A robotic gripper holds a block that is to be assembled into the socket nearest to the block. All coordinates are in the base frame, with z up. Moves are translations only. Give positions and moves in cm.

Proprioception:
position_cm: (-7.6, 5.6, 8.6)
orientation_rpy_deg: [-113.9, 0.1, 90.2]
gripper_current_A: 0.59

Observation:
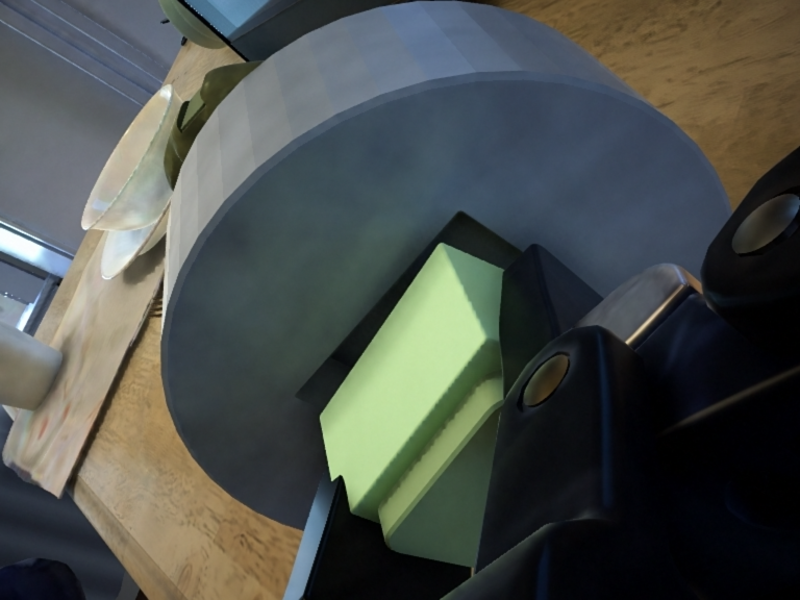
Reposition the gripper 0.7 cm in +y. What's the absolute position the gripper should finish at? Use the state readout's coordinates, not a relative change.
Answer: (-7.6, 6.3, 8.6)
